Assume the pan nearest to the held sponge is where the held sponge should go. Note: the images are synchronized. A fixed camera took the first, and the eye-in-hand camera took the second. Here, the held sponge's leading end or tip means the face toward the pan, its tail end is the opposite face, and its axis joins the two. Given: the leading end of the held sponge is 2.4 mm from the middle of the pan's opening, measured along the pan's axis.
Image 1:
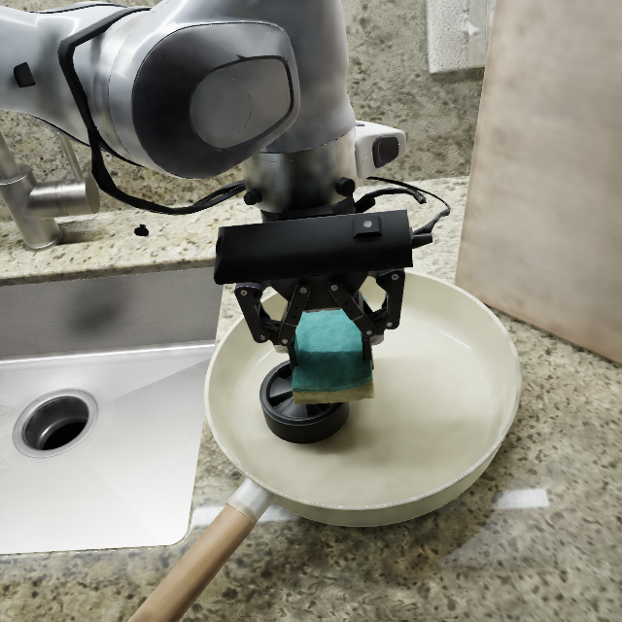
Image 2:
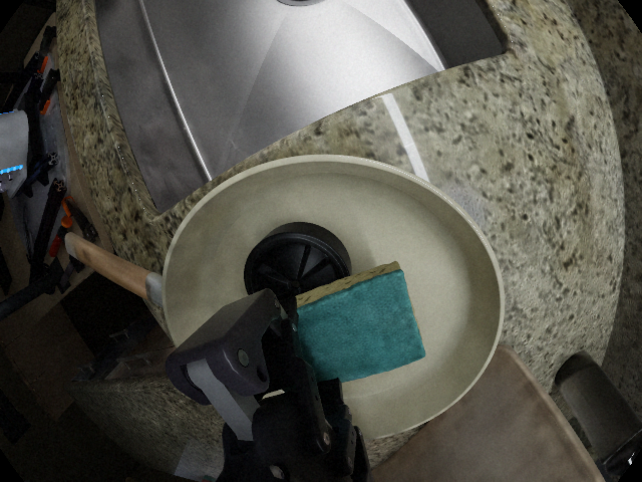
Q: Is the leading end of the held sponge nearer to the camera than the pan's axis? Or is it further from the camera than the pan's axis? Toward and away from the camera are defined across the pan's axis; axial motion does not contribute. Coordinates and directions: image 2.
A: nearer
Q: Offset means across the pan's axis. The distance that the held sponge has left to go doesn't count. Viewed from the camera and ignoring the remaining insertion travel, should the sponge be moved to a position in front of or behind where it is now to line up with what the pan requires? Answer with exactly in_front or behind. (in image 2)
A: behind
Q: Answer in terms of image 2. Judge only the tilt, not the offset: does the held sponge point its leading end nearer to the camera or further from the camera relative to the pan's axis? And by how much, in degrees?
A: 0 degrees
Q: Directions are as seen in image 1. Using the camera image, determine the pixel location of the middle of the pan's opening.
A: [358, 368]
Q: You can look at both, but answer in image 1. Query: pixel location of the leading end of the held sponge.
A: [333, 354]
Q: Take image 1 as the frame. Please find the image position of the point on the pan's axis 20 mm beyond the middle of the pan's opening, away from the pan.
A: [356, 353]
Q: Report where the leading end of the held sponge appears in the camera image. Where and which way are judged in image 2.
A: [331, 329]
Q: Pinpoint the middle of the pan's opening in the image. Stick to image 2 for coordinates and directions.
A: [323, 355]
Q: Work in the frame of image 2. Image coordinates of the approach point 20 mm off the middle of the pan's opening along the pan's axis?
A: [320, 373]
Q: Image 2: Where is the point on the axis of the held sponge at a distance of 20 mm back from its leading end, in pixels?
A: [329, 348]
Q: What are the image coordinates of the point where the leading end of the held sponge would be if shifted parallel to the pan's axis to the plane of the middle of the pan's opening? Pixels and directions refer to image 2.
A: [332, 327]
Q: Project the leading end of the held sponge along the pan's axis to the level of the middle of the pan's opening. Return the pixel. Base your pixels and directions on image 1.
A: [333, 356]
